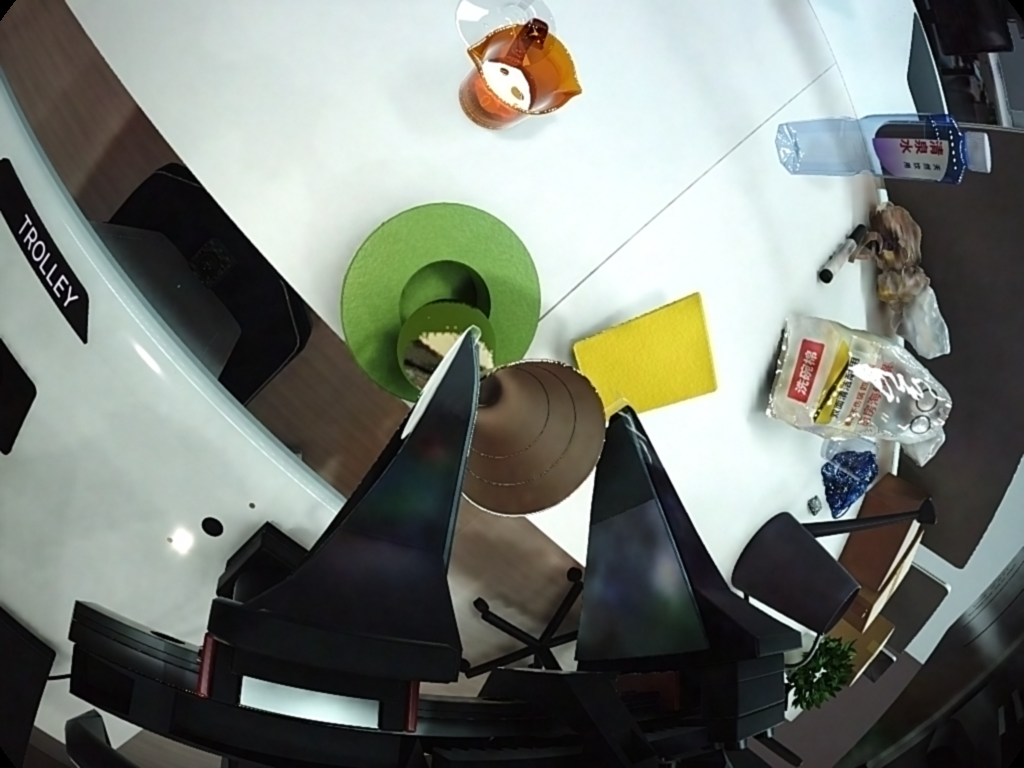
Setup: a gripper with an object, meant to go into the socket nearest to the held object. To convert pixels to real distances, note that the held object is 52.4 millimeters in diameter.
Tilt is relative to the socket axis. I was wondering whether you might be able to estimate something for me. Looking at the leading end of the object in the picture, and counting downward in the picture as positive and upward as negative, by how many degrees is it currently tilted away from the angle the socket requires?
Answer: +3°
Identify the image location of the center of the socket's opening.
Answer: (445, 307)
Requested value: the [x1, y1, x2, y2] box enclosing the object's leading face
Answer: [397, 298, 495, 396]
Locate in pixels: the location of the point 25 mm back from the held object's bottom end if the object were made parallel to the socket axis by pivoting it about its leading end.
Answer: (459, 361)
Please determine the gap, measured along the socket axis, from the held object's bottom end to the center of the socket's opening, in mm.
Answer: 25.2
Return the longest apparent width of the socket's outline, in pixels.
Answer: 94
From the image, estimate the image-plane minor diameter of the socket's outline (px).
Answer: 90
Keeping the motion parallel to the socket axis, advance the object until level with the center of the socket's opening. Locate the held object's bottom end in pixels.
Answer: (437, 338)
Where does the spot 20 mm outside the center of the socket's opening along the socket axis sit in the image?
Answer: (454, 312)
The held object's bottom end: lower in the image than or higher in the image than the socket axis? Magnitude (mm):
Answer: 17.6 mm lower
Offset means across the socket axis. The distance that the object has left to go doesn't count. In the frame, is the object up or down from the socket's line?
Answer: It's down from the line in the frame.
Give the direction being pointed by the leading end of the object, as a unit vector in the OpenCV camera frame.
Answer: [-0.31, -0.27, 0.91]
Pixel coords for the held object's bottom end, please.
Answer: (447, 348)
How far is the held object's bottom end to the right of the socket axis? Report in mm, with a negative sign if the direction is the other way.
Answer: -5.7
